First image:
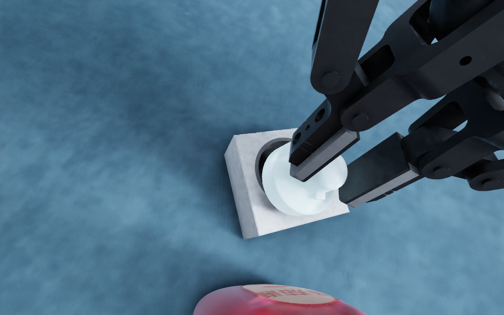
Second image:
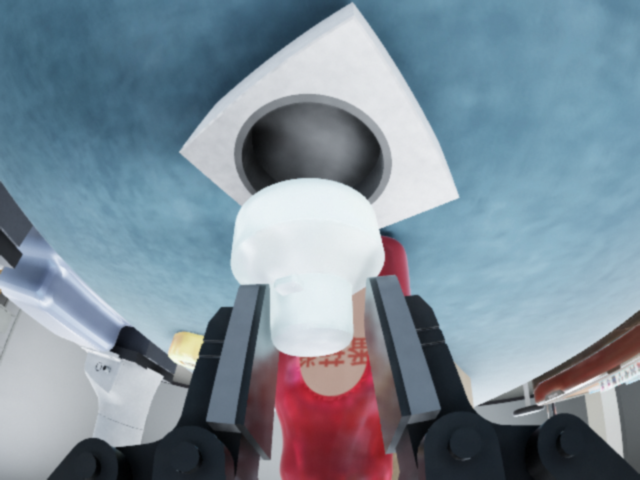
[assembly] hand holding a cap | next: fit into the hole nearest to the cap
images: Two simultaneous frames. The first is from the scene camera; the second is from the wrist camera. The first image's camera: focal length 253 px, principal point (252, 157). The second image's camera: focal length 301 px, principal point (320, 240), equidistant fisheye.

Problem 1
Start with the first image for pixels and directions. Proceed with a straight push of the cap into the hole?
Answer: Not yet. Tilt the cap's tail end 7 degrees to the left and 6 degrees toward the top of the picture, pivoting on its leading end. Shift the cap 0.5 cm to the right and 1.1 cm toward the top of the picture. Then push it straight in.
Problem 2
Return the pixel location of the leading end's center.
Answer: (293, 179)
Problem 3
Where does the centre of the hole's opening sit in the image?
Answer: (289, 170)
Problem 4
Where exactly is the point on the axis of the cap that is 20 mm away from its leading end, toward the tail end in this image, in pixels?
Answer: (313, 173)
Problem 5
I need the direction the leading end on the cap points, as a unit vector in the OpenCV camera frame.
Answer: [-0.39, 0.23, 0.89]
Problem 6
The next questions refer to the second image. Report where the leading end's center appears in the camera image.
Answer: (306, 229)
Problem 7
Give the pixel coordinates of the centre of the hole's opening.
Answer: (311, 167)
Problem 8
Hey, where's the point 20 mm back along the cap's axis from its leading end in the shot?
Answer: (309, 289)
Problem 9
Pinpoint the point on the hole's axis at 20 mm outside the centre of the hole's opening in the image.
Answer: (303, 214)
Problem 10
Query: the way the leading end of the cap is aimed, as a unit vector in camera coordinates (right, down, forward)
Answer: [-0.07, -0.80, 0.59]
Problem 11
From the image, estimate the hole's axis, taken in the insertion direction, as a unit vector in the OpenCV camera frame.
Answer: [0.09, -0.77, 0.63]
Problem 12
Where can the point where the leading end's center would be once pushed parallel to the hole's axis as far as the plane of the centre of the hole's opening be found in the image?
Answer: (311, 196)
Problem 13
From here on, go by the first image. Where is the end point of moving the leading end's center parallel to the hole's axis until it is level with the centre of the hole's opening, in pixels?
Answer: (283, 185)
